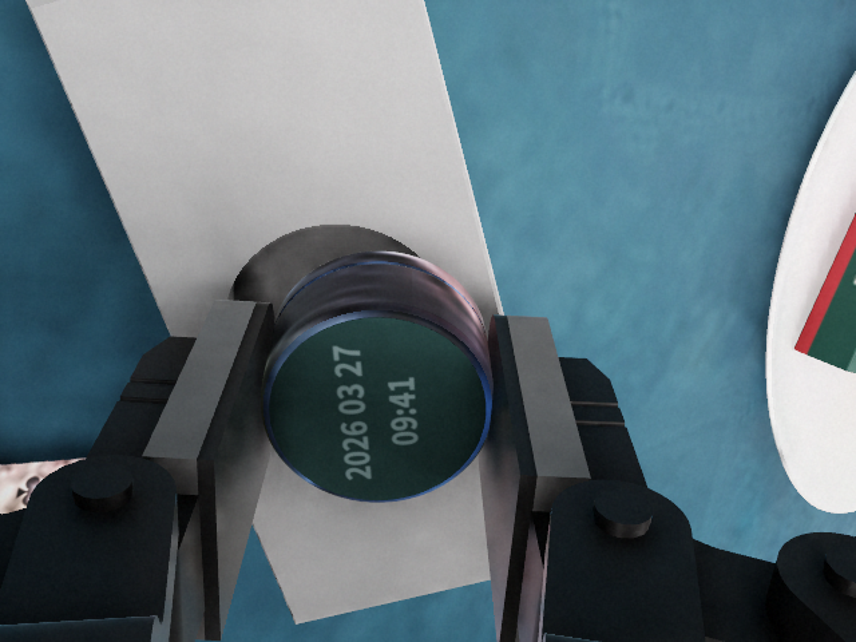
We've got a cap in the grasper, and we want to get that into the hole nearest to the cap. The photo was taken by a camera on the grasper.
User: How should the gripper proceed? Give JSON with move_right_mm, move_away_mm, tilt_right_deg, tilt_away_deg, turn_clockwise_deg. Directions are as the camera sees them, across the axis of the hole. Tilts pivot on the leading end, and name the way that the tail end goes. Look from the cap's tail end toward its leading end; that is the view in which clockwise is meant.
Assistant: {"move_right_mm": -5.6, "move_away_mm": -1.6, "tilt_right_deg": 1, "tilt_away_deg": -1, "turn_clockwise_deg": 0}
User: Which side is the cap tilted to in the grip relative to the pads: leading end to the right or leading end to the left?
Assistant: left
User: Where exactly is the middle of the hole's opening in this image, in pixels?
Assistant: (338, 329)
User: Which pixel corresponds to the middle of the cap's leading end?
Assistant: (379, 348)
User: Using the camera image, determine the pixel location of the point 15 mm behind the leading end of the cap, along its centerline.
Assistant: (378, 410)
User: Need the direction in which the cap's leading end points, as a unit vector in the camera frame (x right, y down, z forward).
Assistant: [-0.03, -0.47, 0.88]
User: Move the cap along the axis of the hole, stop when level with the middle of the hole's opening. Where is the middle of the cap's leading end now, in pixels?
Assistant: (379, 341)
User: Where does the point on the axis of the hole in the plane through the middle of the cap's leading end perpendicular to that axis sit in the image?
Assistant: (337, 336)
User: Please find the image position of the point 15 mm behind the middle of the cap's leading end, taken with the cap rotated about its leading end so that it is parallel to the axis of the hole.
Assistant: (379, 409)
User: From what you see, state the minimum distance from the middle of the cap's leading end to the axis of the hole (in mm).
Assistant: 6 mm
